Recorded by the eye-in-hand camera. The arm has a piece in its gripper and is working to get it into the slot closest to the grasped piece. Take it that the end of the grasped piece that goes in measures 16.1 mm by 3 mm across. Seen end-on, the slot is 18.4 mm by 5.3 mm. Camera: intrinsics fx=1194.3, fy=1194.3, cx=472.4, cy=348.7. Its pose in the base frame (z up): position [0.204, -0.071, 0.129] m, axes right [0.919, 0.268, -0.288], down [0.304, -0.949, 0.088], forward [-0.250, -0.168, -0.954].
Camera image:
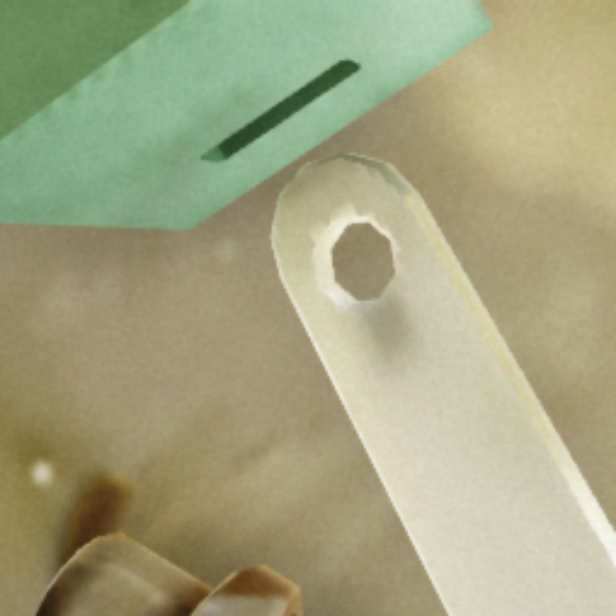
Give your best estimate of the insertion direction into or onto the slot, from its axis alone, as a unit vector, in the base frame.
[-0.73, 0.69, 0.00]
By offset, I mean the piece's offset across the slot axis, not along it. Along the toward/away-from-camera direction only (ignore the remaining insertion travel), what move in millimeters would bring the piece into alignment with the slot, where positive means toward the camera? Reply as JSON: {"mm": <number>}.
{"mm": -12}
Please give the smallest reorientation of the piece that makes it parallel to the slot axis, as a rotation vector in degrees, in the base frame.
[0, 0, 1]
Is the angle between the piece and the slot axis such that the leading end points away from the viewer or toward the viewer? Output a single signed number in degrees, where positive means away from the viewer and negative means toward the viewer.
0
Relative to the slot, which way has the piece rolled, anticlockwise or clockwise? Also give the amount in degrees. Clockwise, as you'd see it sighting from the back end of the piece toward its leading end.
Anticlockwise, 6 deg
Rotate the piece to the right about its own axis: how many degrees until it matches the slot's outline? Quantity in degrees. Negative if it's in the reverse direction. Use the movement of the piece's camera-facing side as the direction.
6
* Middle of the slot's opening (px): (280, 112)
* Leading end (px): (310, 164)
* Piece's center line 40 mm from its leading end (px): (524, 564)
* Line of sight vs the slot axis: 72 deg
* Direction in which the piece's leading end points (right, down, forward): [-0.47, -0.88, 0.07]
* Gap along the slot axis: 9 mm
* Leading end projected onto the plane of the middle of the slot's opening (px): (260, 74)
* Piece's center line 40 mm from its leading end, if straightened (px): (528, 562)
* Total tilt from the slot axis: 1 deg
